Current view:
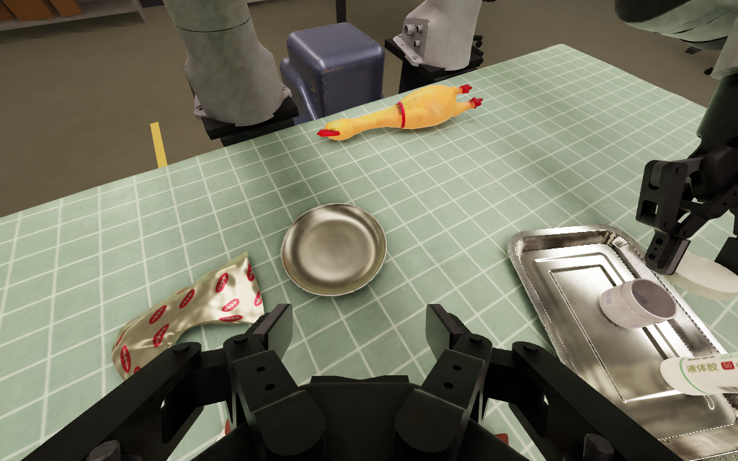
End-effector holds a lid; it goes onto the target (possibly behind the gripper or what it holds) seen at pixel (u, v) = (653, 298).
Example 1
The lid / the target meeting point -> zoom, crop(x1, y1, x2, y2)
crop(558, 170, 738, 350)
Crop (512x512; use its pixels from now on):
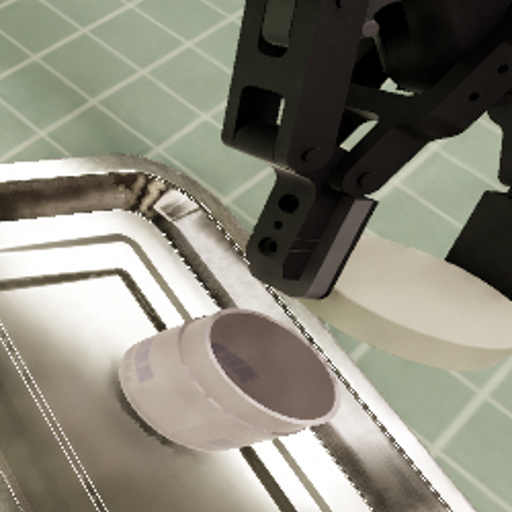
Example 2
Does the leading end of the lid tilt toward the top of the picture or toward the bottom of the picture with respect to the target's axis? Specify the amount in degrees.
down, 18.8 deg
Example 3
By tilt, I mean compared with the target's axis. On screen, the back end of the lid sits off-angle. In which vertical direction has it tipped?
Up
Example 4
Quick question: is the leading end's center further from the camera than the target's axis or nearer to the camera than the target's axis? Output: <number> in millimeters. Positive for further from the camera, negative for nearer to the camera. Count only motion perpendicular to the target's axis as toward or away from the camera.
5.6
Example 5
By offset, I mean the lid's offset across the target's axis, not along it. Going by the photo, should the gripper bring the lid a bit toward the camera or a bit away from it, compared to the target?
A bit toward the camera, 5.6 mm.
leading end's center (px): [381, 307]
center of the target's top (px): [271, 363]
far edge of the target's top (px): [315, 348]
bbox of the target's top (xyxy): [204, 308, 340, 425]
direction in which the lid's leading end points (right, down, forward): [0.00, 0.79, 0.61]
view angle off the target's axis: 52.1 deg
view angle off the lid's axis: 62.5 deg
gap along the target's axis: 38.8 mm
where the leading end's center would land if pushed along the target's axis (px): [269, 346]
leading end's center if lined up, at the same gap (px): [385, 326]
